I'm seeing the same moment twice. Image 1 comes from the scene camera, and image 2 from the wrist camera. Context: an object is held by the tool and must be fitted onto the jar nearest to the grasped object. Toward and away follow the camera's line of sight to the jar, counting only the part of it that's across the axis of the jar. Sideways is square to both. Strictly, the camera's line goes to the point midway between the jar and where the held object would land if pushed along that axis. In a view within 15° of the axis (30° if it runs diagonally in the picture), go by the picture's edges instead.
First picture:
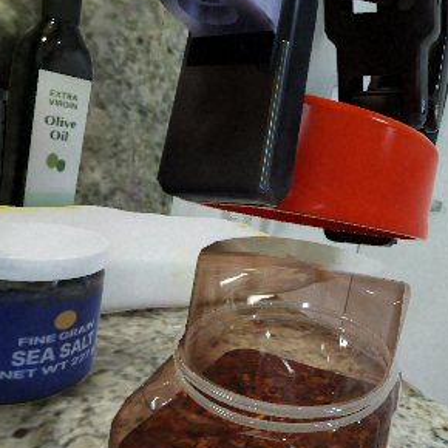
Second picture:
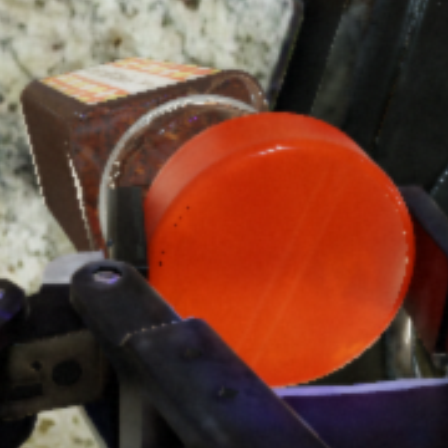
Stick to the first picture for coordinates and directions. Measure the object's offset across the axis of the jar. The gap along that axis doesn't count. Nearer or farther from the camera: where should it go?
farther
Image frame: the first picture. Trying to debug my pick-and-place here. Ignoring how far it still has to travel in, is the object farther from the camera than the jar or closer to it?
Closer
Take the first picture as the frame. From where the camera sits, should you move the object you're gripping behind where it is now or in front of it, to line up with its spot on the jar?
Behind
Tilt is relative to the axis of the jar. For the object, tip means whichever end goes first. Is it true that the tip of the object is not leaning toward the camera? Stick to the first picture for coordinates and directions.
No
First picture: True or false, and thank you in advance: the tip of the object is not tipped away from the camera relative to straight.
True
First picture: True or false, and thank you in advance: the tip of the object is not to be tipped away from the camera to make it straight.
False
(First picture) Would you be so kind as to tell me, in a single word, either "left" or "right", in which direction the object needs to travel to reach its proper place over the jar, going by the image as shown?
right
